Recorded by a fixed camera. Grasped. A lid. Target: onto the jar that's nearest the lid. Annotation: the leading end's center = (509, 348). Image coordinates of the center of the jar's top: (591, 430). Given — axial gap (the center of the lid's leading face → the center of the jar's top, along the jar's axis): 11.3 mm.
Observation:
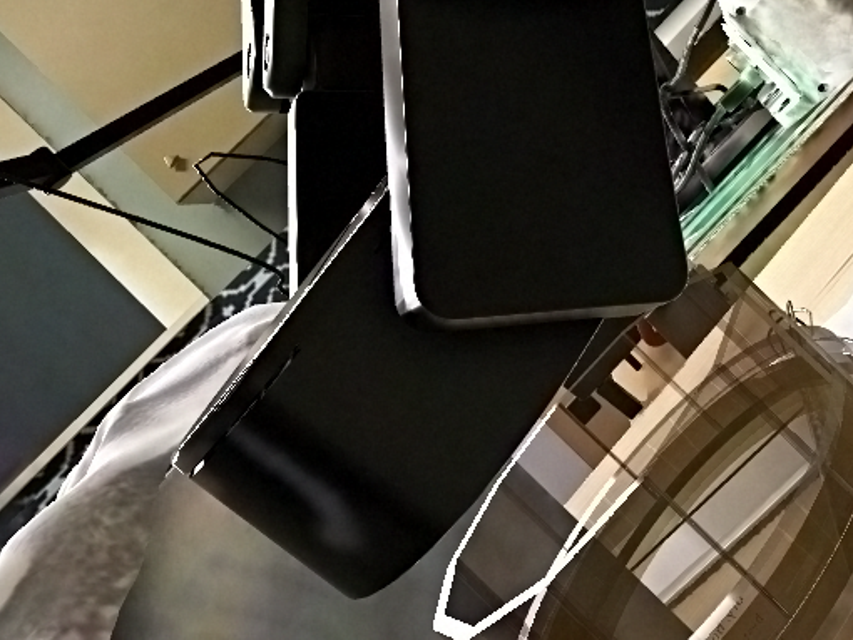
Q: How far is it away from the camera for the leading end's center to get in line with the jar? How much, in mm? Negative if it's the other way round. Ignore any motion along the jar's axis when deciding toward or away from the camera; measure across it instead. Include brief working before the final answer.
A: Leading end at (509, 348), jar at (591, 430)
Gap along the axis ≈ 11.3 mm
Pushed straight on, it lands at (591, 428)
Its miss has a component of 1.2 px farther from the camera
Scale that way ≈ 2.52 px/mm
Offset = 1.2 / 2.52 = 0.5 mm
Final answer: -0.5

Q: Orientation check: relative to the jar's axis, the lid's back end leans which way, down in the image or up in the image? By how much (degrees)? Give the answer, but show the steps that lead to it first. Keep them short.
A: Leading end at (509, 348)
10 mm back along its center line: (429, 287)
If it were straight, that would be at (436, 277)
The difference has a component of 12.5 px down in the image
At about 10.64 px/mm, that's 12.5 / 10.64 = 1.2 mm
Its back end leans asin(1.2 / 10) = 7° that way, so its leading end points up in the image
Final answer: down, 7 deg

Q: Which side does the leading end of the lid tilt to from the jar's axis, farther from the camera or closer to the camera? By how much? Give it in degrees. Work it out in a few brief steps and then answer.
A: If it were straight, the lid would be seen about 82° from end-on
It's seen about 78° from end-on
Its back end leans 82 - 78 = 4° closer to the camera, so its leading end points farther from the camera
Final answer: farther, 4 deg
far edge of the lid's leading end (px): (478, 320)
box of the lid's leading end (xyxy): [346, 146, 667, 601]
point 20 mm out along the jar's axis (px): (445, 288)
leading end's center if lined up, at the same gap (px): (508, 349)
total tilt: 8 deg
